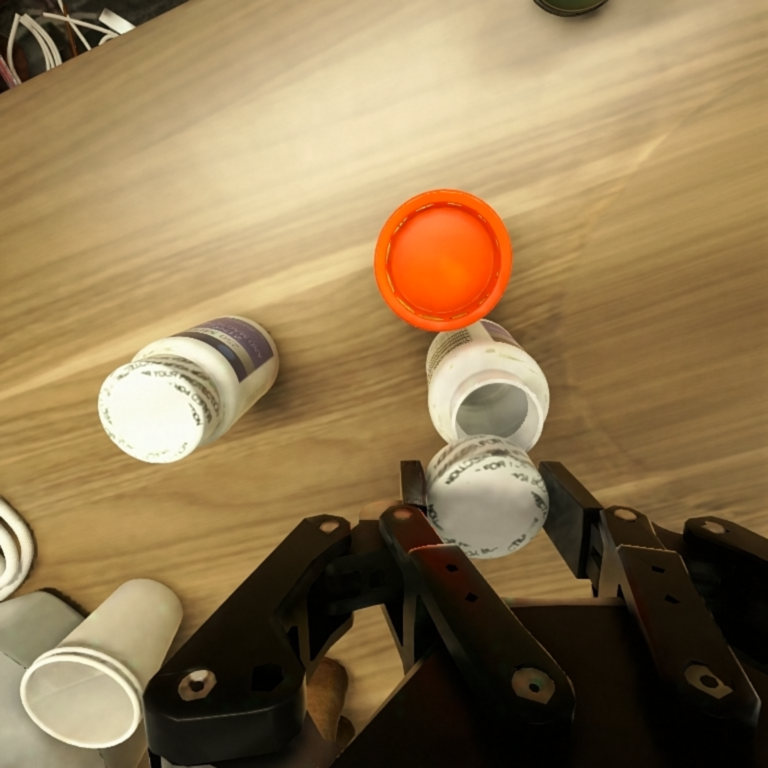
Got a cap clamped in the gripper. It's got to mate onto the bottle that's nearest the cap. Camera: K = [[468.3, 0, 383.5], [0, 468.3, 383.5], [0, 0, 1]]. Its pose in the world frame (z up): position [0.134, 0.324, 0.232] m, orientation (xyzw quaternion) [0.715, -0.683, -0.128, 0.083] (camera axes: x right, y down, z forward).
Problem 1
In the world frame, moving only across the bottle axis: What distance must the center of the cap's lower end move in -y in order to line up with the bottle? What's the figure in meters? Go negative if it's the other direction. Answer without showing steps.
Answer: 0.005
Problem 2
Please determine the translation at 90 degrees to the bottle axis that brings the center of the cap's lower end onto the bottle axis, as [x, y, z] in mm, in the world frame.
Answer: [21.5, -4.6, 0.0]
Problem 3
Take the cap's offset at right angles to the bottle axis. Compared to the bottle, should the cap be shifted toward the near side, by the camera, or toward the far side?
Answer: Toward the near side, 18 mm.
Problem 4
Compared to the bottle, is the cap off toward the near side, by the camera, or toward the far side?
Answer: Toward the far side, 18 mm.
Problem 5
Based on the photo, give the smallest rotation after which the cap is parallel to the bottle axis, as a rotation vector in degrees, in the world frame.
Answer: [-4, 3, 0]
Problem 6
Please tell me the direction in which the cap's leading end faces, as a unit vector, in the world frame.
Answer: [0.05, 0.07, -1.00]
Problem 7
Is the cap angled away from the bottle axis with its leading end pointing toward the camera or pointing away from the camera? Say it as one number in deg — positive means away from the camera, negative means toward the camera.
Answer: -4
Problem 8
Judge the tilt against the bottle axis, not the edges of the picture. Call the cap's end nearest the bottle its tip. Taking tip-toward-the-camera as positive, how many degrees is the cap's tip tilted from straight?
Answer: 4 degrees
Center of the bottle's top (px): (496,422)
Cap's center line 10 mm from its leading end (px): (484,498)
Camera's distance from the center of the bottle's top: 16.5 cm
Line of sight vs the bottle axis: 24°
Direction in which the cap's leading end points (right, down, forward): [0.00, -0.35, 0.94]
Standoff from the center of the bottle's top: 0.003 m
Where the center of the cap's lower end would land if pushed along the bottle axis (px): (477,478)
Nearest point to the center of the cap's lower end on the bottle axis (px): (498,425)
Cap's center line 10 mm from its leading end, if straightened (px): (482,496)
